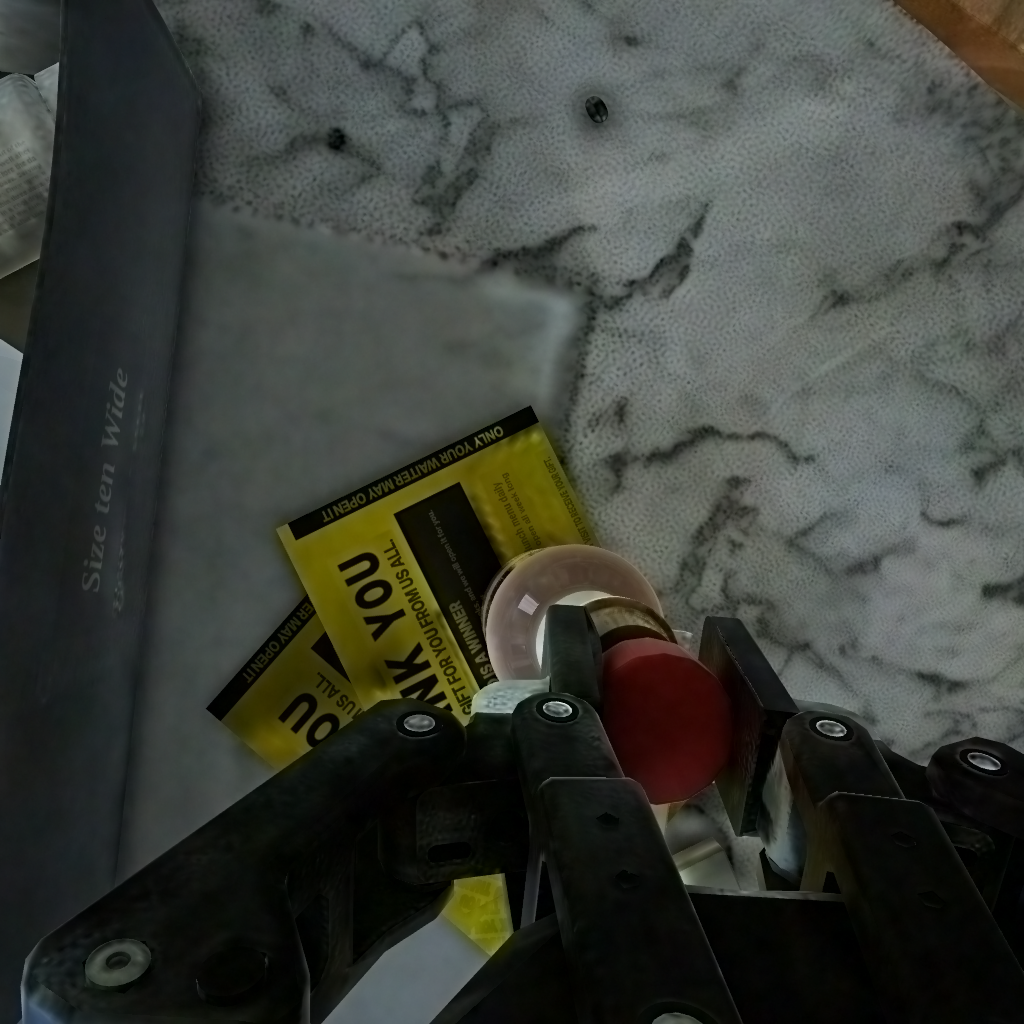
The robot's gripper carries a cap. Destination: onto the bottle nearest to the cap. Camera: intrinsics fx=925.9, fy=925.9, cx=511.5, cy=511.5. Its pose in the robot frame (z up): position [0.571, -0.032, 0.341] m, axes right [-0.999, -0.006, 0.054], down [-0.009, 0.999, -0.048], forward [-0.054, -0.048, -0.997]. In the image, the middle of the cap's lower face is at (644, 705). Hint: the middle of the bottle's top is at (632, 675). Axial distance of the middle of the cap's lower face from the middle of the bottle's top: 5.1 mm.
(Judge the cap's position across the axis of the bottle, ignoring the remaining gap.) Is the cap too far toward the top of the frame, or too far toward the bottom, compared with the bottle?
Too far toward the bottom
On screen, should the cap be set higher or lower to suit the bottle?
higher
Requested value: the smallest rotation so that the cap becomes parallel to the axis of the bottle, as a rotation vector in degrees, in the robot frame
[6, -1, 0]
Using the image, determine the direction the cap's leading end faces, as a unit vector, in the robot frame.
[-0.02, -0.11, -0.99]
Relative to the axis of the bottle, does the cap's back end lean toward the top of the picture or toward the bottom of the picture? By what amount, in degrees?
down, 6.3°
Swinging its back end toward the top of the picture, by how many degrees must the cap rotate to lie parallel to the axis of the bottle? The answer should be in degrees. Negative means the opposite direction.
6.3
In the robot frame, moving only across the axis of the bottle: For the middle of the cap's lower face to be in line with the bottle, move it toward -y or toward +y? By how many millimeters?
-y, 4.4 mm
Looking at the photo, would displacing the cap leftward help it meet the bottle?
Yes
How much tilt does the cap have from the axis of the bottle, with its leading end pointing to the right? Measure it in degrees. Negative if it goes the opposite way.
1.1
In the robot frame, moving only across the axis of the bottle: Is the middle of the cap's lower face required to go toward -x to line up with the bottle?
no
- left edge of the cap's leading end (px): (575, 705)
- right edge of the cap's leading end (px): (712, 705)
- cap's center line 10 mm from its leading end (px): (655, 722)
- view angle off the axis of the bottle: 12.7°
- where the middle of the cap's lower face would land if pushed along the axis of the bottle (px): (638, 700)
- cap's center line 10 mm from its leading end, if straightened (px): (656, 715)
